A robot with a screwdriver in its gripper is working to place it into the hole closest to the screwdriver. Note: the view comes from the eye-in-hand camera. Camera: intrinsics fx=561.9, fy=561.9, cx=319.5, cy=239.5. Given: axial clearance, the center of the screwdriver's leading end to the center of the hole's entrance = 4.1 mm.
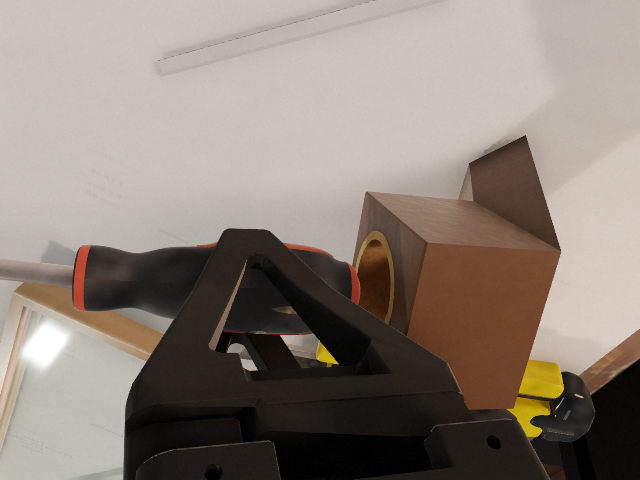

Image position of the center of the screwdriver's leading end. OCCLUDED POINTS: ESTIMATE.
(357, 293)
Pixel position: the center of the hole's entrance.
(371, 287)
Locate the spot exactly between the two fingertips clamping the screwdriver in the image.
(239, 268)
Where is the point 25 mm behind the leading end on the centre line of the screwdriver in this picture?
(282, 287)
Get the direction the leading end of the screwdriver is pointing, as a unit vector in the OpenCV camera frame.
[0.96, 0.10, 0.25]
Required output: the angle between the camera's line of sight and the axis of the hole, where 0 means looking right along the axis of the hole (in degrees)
69
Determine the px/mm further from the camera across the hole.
1.1
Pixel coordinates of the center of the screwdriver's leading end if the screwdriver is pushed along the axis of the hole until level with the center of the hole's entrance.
(368, 294)
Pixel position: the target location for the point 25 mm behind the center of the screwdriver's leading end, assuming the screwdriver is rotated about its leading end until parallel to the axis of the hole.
(282, 290)
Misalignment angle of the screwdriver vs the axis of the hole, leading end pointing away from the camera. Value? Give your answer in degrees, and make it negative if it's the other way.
-1
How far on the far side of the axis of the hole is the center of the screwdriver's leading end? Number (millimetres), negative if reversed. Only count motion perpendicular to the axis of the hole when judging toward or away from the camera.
2.7
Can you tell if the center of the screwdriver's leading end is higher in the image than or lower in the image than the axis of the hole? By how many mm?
2.2 mm lower
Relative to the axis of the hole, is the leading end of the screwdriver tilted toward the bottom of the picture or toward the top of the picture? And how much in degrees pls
2° down
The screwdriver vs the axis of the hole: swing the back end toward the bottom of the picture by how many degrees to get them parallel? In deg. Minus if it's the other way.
2
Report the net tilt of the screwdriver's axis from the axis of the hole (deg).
2
